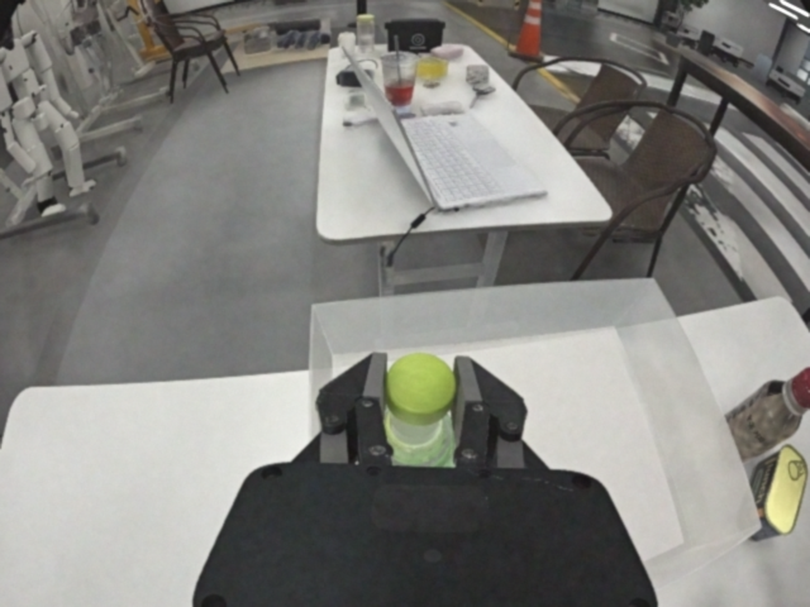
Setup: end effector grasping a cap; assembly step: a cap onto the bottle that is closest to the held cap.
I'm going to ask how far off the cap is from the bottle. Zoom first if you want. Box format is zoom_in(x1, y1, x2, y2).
zoom_in(340, 330, 500, 490)
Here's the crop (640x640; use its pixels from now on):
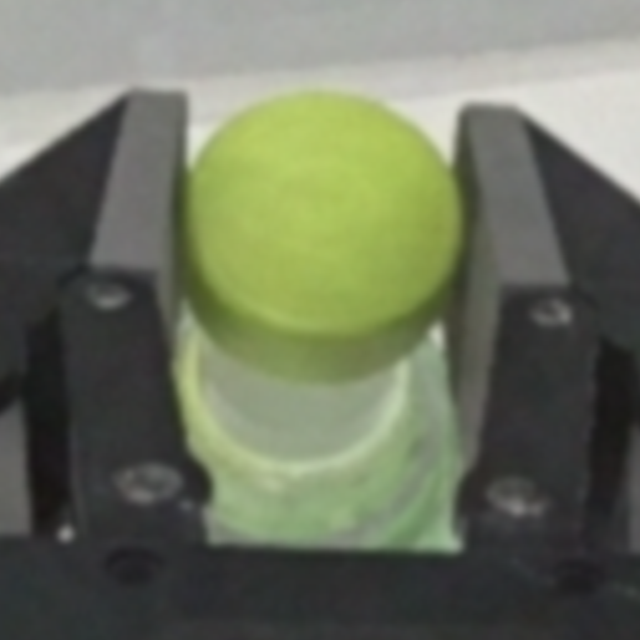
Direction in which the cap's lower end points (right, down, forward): [-0.02, 0.63, 0.78]
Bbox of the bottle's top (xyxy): [200, 247, 401, 434]
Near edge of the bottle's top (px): [289, 434]
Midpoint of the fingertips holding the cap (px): [318, 207]
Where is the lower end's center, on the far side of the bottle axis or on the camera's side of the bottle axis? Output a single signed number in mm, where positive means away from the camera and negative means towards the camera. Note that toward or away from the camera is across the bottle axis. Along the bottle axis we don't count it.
-3
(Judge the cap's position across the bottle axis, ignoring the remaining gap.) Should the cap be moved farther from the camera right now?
Yes
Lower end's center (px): [316, 259]
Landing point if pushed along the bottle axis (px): [303, 360]
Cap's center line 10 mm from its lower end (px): [321, 216]
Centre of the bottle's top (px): [301, 339]
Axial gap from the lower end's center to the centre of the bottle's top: 30 mm
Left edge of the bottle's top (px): [199, 326]
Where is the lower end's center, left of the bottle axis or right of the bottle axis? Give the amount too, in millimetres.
Right, 1 mm
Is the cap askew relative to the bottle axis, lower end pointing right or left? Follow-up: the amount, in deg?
0.0 degrees
